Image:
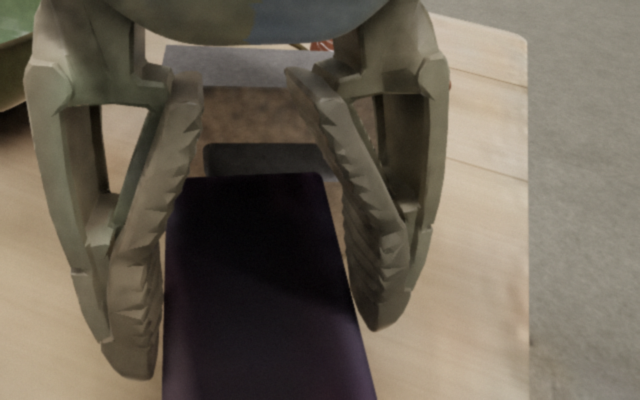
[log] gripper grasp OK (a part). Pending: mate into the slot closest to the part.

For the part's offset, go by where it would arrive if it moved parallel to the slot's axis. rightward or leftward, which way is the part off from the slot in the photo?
leftward
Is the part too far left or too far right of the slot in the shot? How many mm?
Left, 14.2 mm
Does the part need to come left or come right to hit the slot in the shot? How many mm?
Right, 14.2 mm
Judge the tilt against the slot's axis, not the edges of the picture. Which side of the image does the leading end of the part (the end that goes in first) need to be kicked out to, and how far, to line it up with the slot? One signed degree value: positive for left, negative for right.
-2°
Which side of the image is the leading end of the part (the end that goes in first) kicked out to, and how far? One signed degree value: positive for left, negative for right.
2°
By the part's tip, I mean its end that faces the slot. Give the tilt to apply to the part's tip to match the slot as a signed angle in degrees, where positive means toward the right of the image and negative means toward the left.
+2°
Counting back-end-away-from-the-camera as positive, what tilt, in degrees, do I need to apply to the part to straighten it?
-9 degrees
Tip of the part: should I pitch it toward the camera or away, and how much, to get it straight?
Away, 9°
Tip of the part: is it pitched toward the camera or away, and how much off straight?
Toward, 9°
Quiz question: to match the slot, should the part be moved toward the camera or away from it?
Toward it
